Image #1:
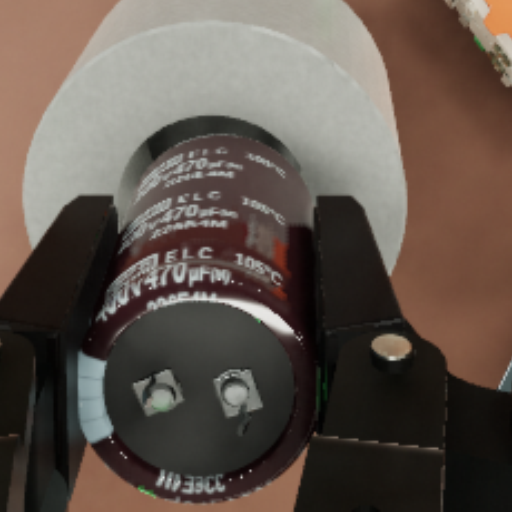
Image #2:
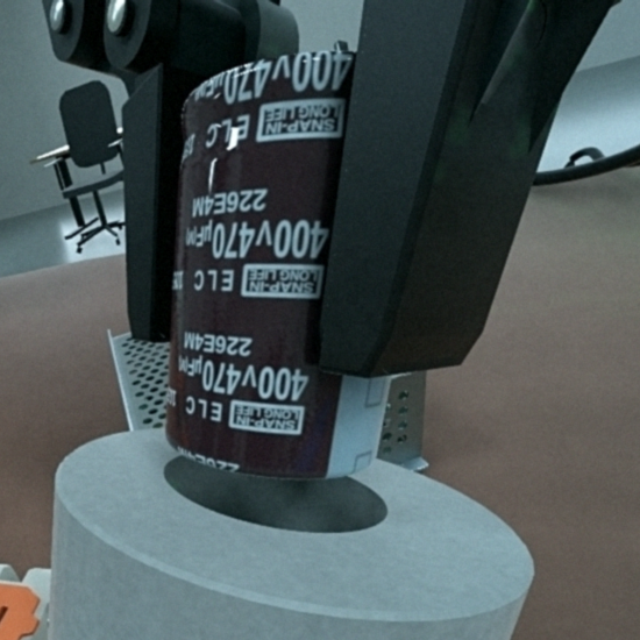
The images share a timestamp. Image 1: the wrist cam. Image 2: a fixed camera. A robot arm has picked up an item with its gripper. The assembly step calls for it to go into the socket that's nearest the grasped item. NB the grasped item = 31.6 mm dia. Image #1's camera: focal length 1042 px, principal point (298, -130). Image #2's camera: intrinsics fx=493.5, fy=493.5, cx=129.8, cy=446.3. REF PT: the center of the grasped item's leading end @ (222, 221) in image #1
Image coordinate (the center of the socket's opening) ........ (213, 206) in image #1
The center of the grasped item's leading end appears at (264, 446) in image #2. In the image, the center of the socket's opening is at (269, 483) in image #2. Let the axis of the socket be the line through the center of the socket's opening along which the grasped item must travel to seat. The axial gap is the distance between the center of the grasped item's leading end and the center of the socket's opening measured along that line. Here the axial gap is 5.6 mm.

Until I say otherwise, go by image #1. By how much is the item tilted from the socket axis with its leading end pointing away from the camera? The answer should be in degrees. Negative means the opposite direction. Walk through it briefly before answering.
If it were straight, the item would be seen about 29° from end-on
It's seen about 26° from end-on
Its rear end leans 29 - 26 = 3° towards the camera, so its leading end points away from the camera
=> 3
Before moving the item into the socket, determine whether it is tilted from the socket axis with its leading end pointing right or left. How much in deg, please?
1° left
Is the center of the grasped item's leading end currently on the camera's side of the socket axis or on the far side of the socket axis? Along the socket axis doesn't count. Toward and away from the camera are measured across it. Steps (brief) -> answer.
Image #1: leading end at (222, 221), socket at (213, 206)
Image #2: leading end at (264, 446), socket at (269, 483)
Let g be the gap along the axis, d the offset away from image #1's camera, and s the offset to the right in image #1
s ≈ 1.9 mm
In image #1 it looks 2.1 mm out along the axis: 0.48 g + 0.88 d - 0.01 s = 2.1
In image #2 it looks 5.6 mm out along the axis: 0.95 g + 0.22 d + 0.24 s = 5.6
Solving: g = 5.6 mm, d = -0.6 mm
=> camera's side
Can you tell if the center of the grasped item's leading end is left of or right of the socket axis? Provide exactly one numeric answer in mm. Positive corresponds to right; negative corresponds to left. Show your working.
Leading end at (222, 221), socket at (213, 206)
Gap along the axis ≈ 5.6 mm
Pushed straight in, it lands at (225, 204)
Its miss has a component of 10.7 px right
Scale that way ≈ 5.73 px/mm
Offset = 10.7 / 5.73 = 1.9 mm
=> 1.9
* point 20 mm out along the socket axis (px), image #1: (201, 270)
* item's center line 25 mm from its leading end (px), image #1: (211, 301)
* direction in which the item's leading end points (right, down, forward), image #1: [-0.01, -0.13, 0.99]
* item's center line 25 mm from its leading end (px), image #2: (284, 278)
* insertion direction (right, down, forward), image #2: [-0.09, 0.95, 0.29]
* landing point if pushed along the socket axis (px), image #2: (258, 479)
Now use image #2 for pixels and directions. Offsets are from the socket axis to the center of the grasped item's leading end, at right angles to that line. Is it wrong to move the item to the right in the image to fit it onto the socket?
No
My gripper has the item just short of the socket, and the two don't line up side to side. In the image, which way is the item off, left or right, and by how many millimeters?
Left, 1.8 mm
